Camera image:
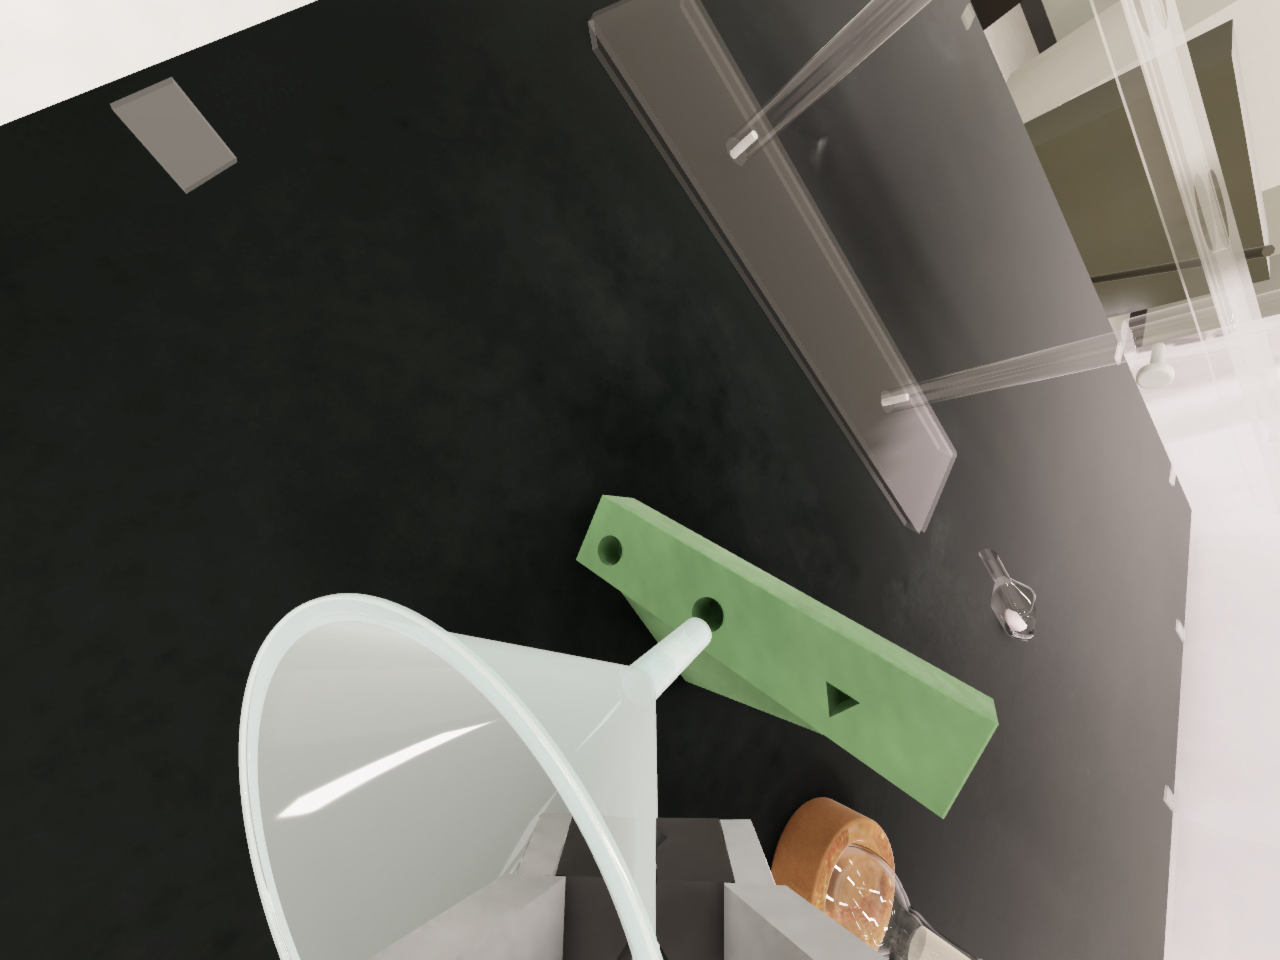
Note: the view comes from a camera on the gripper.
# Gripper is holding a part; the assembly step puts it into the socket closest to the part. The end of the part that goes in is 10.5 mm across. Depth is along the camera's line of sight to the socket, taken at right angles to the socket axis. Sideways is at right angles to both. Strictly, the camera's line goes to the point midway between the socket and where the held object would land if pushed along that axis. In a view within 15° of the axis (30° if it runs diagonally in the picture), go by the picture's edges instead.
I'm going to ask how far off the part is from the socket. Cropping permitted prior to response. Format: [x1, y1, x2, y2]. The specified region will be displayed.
[630, 570, 780, 720]
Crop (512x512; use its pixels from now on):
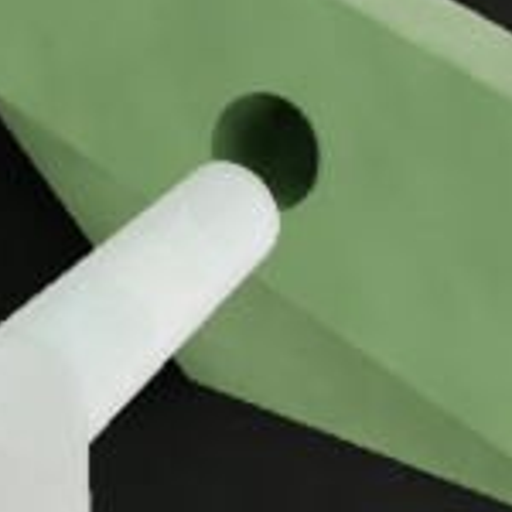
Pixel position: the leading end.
(229,213)
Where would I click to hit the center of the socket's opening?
(264,152)
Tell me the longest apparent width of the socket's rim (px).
123 px
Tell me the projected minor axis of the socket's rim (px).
105 px
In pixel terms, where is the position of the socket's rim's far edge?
(215,169)
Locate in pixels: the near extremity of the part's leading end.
(273,198)
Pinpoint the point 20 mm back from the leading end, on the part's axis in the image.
(138,296)
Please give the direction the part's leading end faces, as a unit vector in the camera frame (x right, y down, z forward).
[0.50, -0.09, 0.86]
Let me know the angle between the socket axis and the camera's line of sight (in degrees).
27°
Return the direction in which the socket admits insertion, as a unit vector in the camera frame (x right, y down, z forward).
[0.54, 0.09, 0.84]
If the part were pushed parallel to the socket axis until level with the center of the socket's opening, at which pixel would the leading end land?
(289,190)
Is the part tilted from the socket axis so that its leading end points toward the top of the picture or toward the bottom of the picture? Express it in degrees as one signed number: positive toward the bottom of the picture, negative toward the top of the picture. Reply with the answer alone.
-11
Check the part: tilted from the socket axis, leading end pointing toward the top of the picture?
yes
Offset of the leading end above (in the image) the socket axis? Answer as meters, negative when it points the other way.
-0.0044
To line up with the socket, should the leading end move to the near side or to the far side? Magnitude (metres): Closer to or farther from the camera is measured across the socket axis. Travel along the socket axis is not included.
far side, 0.0012 m
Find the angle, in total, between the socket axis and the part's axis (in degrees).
11°
